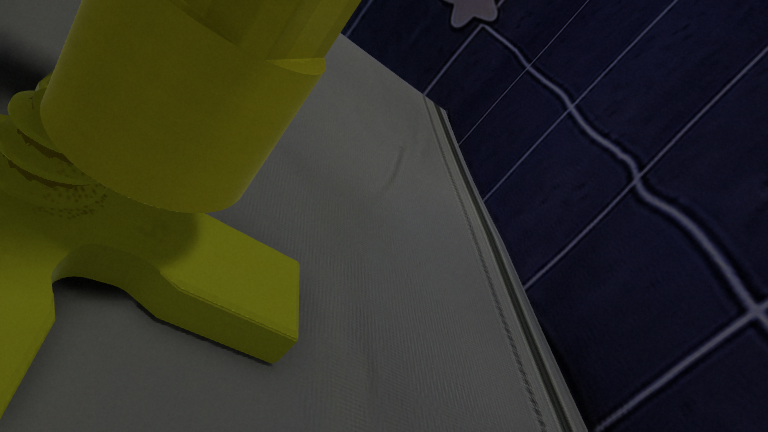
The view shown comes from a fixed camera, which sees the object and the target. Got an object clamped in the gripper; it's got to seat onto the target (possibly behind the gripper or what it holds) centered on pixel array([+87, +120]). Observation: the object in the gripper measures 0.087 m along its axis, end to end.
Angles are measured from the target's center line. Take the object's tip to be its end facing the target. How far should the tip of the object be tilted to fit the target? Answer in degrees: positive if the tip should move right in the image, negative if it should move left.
-4°
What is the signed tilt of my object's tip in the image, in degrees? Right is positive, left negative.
4°
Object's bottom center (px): [153, 145]
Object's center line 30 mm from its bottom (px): [219, 23]
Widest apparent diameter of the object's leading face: 221 px
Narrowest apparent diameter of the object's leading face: 104 px
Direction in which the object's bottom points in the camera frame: [-0.59, 0.70, 0.40]
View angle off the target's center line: 58 degrees
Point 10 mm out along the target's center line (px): [109, 81]
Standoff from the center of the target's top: 2.4 mm
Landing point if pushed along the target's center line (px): [148, 153]
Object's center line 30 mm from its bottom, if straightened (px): [228, 28]
